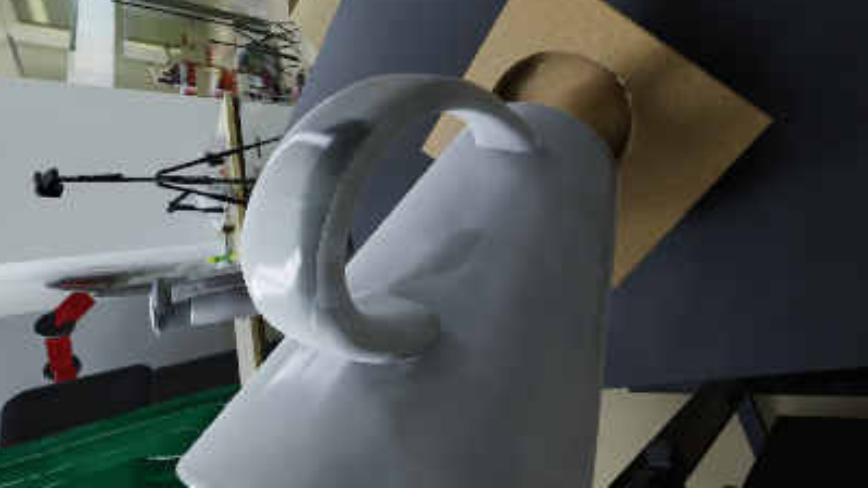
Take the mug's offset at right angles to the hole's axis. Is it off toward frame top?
No

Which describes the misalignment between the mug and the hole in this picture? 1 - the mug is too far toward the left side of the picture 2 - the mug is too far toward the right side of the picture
1

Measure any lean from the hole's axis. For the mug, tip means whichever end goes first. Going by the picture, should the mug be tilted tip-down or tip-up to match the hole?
tip-down

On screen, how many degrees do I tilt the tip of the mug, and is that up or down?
26°, down

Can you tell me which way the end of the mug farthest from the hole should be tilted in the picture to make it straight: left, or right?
Right

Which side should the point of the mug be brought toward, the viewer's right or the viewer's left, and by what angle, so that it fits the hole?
The viewer's left, 8°

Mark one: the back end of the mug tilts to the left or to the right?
left
